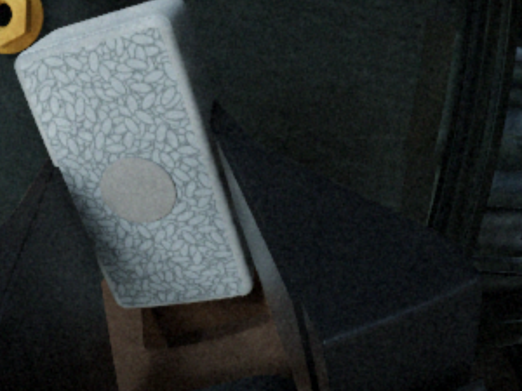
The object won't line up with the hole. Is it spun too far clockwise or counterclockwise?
It's spun 12° too far clockwise.
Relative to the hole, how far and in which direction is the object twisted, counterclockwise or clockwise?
It's twisted 12° clockwise.
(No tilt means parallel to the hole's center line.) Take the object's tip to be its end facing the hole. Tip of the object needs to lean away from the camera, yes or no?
Yes
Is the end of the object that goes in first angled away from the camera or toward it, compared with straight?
toward
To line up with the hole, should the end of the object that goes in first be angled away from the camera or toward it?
away
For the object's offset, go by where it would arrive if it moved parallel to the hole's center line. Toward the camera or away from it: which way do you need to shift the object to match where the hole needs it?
Away
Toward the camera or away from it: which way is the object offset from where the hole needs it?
Toward
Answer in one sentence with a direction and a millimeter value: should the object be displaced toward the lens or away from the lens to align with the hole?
It should be displaced 2 mm away from the lens.
